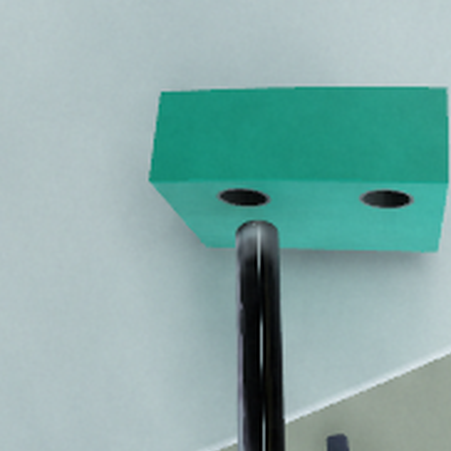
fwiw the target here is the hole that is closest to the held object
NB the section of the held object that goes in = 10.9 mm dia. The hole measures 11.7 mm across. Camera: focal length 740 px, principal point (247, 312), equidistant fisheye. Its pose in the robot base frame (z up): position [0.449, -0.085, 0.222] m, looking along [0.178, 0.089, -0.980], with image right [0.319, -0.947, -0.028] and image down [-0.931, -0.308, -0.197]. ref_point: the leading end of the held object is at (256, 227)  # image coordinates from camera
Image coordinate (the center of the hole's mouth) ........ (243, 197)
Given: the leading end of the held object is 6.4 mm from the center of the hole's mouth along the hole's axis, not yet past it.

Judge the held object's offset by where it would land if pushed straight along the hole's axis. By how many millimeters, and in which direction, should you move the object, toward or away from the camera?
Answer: 3.4 mm toward the camera
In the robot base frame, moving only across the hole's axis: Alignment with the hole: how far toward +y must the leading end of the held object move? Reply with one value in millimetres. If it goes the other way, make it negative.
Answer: 3.6
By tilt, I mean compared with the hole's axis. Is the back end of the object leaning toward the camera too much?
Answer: Yes
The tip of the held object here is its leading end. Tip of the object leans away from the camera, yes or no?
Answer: Yes
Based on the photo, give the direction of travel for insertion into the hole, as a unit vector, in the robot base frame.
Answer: [0.97, 0.25, 0.00]
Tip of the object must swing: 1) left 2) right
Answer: 2
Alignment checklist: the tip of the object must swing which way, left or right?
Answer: right
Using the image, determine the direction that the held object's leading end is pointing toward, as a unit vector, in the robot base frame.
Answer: [0.93, 0.33, -0.16]
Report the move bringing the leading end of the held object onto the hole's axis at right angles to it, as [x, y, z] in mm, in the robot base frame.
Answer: [-0.9, 3.6, 3.5]
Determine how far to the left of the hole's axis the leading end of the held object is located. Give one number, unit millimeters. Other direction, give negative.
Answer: -3.9
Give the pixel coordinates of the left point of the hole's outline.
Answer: (220, 196)
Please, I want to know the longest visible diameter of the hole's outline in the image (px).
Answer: 47
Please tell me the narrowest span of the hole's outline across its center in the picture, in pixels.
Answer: 16
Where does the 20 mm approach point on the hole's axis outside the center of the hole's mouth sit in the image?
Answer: (237, 274)
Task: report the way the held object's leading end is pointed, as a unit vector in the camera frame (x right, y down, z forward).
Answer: [-0.01, -0.94, 0.35]
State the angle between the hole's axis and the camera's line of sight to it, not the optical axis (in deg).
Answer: 70
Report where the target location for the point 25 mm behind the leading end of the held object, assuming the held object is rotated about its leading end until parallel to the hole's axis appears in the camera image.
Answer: (249, 324)
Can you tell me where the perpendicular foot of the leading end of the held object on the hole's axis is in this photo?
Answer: (241, 221)
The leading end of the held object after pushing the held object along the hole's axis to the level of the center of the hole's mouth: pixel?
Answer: (258, 203)
